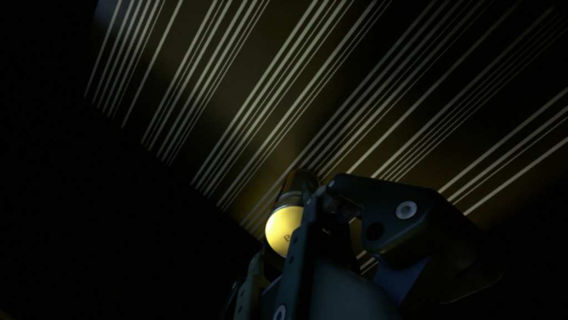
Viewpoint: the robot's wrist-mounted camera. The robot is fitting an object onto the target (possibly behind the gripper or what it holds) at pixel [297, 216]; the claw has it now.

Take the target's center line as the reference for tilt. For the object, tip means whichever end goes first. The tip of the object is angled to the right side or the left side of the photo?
It is angled to the left side.
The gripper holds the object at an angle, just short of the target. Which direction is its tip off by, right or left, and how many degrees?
Left, 4.1 degrees
